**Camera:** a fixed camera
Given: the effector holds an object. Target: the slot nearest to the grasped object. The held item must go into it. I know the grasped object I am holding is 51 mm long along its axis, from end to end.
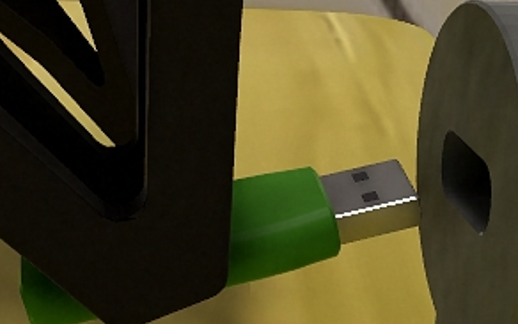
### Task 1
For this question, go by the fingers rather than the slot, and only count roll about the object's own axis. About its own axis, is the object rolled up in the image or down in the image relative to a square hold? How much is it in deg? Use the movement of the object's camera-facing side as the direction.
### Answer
down, 9.1°

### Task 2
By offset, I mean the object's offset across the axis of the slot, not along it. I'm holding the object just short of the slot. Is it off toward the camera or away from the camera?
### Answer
It's off away from the camera.

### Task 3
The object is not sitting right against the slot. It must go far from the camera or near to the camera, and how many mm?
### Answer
Near to the camera, by 8.3 mm.

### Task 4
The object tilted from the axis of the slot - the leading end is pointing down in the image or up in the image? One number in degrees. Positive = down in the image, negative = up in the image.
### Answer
-12.0

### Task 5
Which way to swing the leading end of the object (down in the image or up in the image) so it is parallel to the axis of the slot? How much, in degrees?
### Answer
down, 12.0°

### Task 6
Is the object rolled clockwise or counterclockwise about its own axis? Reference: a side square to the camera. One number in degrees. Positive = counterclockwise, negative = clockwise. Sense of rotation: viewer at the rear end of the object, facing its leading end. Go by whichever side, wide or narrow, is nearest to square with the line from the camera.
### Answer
-30.9

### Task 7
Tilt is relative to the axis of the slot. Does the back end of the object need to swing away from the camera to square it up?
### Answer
No

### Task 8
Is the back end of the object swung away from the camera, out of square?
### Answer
Yes
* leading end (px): [410, 190]
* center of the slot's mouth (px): [464, 180]
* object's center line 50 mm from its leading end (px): [29, 281]
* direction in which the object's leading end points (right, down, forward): [0.95, -0.21, 0.25]
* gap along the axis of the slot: 5.1 mm
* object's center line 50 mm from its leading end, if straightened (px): [17, 198]
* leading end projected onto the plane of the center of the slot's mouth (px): [446, 190]
